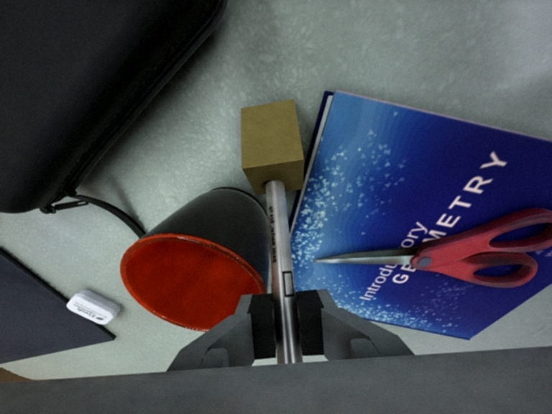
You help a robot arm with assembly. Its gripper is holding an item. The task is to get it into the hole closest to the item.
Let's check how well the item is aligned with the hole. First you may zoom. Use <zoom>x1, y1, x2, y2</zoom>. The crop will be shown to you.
<zoom>220, 150, 320, 250</zoom>
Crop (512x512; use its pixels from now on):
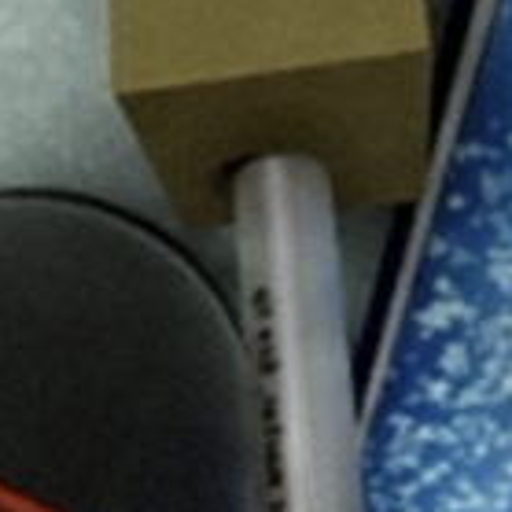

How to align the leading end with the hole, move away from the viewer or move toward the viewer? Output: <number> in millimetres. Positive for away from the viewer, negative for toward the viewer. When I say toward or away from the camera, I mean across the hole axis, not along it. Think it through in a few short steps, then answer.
Leading end at [281, 173], hole at [260, 179]
Gap along the axis ≈ 2.5 mm
Pushed straight in, it lands at [279, 154]
Its miss has a component of 23.8 px toward the viewer
Scale that way ≈ 4.33 px/mm
Offset = 23.8 / 4.33 = 5.5 mm
Answer: 5.5

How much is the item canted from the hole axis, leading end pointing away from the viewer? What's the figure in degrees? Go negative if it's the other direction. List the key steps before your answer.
If it were straight, the item would be seen about 60° from end-on
It's seen about 60° from end-on
Its rear end leans 60 - 60 = 0°
Answer: 0

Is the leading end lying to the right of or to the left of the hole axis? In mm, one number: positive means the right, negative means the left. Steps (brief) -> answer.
Leading end at [281, 173], hole at [260, 179]
Gap along the axis ≈ 2.5 mm
Pushed straight in, it lands at [279, 154]
Its miss has a component of 20.6 px to the right
Scale that way ≈ 8.49 px/mm
Offset = 20.6 / 8.49 = 2.4 mm
Answer: 2.4

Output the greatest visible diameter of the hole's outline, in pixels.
101

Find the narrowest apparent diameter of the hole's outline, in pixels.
50

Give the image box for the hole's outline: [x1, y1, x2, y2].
[210, 153, 311, 204]

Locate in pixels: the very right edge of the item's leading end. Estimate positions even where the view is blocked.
[328, 169]

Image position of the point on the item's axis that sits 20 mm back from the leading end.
[295, 337]

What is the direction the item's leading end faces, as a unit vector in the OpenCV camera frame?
[-0.08, -0.92, 0.39]
